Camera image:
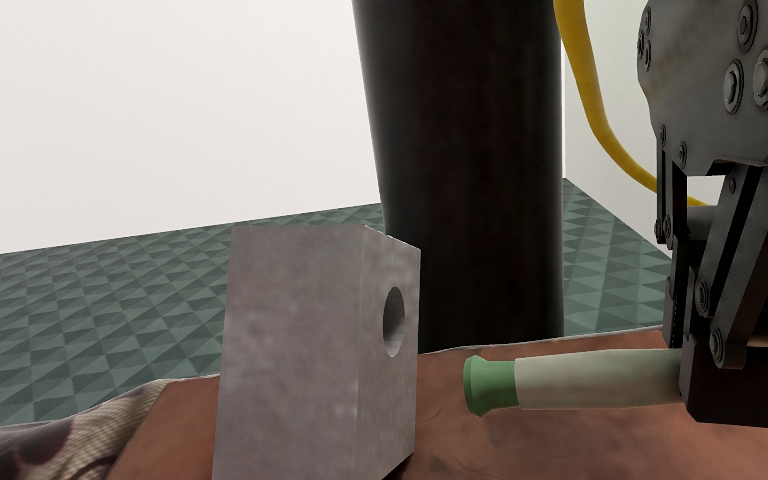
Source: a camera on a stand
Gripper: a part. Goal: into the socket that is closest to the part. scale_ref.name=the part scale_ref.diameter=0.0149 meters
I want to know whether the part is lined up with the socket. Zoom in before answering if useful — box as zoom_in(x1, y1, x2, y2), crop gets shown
zoom_in(230, 50, 660, 480)
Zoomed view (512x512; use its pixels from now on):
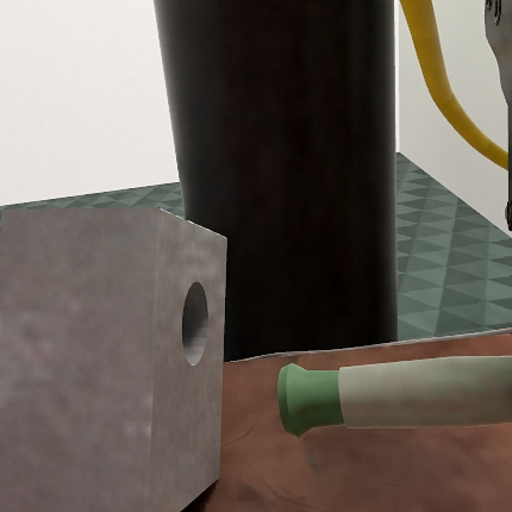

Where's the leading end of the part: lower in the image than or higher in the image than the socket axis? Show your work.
Leading end at [286, 400], socket at [195, 323]
Gap along the axis ≈ 21.7 mm
Pushed straight in, it lands at [188, 391]
Its miss has a component of 68.5 px down in the image
Scale that way ≈ 4.54 px/mm
Offset = 68.5 / 4.54 = 15.1 mm
So: Lower

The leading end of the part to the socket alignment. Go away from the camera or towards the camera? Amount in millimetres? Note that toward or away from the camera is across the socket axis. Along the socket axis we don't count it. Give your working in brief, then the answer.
Leading end at [286, 400], socket at [195, 323]
Gap along the axis ≈ 21.7 mm
Pushed straight in, it lands at [188, 391]
Its miss has a component of 3.0 px towards the camera
Scale that way ≈ 1.41 px/mm
Offset = 3.0 / 1.41 = 2.1 mm
So: Away, 2.1 mm

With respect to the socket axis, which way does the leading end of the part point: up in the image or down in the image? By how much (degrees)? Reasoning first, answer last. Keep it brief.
Leading end at [286, 400]
30 mm back along its center line: [439, 392]
If it were straight, that would be at [441, 414]
The difference has a component of 22.2 px up in the image
At about 5.39 px/mm, that's 22.2 / 5.39 = 4.1 mm
Its tail end leans asin(4.1 / 30) = 8° that way, so its leading end points down in the image
So: Down, 8°

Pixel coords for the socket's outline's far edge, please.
[207, 326]

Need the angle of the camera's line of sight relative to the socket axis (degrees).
72°

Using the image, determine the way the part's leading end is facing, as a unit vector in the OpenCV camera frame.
[-0.92, 0.15, 0.37]
